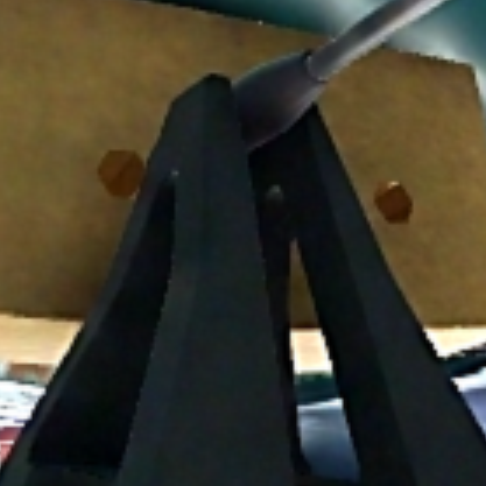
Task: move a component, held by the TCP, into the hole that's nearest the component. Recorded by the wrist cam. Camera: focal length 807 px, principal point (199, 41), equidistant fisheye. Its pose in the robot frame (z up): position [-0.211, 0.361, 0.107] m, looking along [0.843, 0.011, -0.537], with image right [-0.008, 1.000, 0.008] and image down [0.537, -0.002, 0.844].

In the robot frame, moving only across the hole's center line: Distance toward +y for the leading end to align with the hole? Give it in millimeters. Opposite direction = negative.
-6
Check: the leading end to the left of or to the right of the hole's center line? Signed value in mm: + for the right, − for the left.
6
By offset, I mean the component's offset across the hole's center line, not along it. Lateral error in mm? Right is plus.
6 mm
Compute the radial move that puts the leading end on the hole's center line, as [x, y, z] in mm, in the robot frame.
[-2.2, -5.6, -0.7]
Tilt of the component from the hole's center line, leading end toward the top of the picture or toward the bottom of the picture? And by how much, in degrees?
up, 7°
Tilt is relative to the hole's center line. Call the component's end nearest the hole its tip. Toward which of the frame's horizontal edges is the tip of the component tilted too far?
Toward the top edge
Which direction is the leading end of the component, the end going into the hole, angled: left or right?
left
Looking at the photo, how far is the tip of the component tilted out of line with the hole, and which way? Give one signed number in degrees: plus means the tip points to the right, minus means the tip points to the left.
-2°
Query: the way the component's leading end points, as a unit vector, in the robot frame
[0.91, -0.40, -0.13]
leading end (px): (167, 166)
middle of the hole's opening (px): (123, 173)
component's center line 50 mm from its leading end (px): (306, 74)
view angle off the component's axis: 27°
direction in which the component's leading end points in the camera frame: [-0.41, 0.38, 0.83]
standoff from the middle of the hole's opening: 8 mm
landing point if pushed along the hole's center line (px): (152, 181)
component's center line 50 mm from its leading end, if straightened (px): (291, 29)
